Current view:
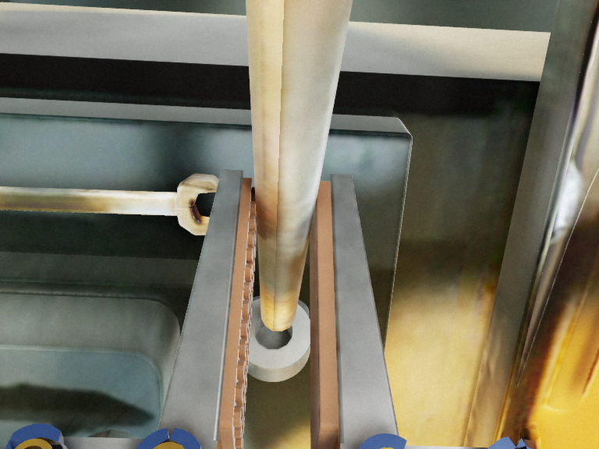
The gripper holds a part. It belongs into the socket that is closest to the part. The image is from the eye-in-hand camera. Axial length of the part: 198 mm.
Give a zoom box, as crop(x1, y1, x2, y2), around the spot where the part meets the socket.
crop(170, 220, 340, 390)
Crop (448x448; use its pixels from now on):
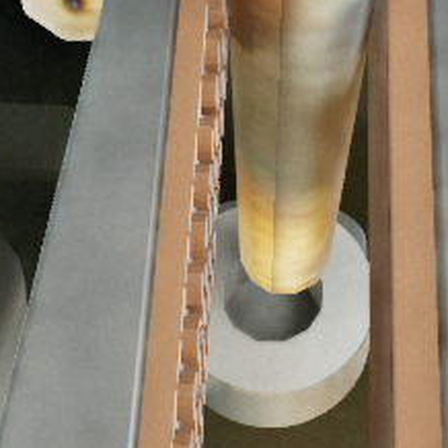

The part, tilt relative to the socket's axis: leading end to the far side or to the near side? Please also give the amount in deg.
11 degrees to the far side

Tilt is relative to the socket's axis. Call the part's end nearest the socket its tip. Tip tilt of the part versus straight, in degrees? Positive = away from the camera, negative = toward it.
+11°

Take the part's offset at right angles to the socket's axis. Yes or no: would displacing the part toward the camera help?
Yes

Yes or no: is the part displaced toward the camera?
No
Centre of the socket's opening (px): x=272, y=293
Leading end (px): x=285, y=249
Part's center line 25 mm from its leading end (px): x=288, y=203
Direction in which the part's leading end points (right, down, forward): [-0.05, 0.38, 0.93]
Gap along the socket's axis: 4.7 mm
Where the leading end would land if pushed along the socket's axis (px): x=284, y=263
